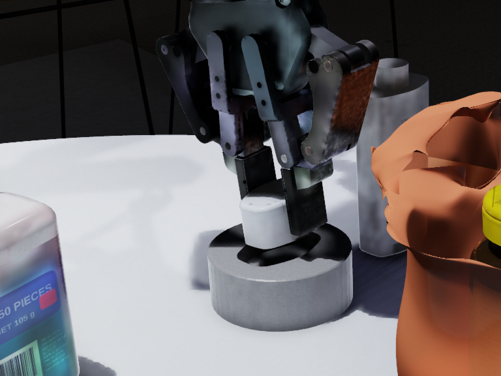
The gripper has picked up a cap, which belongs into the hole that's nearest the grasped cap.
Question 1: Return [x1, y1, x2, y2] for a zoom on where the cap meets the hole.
[180, 130, 340, 290]
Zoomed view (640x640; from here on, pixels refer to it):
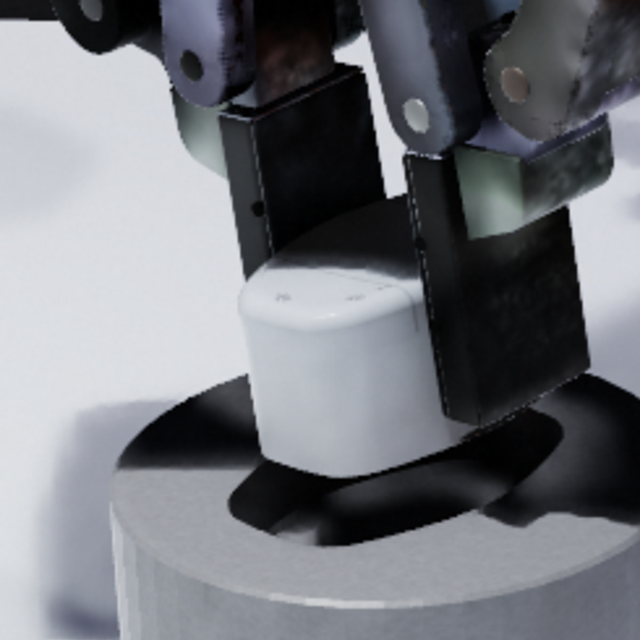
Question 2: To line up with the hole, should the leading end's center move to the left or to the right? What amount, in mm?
left, 3 mm
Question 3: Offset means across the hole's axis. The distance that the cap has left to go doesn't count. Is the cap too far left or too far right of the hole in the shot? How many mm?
Right, 3 mm
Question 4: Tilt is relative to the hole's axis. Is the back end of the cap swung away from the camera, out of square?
Yes
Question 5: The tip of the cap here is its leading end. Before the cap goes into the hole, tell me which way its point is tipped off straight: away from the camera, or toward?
Toward
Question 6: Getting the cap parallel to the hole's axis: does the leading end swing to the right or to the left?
left
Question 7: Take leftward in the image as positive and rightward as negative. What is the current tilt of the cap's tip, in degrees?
-5°
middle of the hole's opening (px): (397, 467)
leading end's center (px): (420, 400)
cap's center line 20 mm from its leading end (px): (399, 260)
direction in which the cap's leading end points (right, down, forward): [0.15, 0.92, 0.37]
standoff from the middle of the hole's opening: 9 mm
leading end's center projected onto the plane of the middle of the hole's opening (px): (423, 463)
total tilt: 5 deg
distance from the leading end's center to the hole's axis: 4 mm
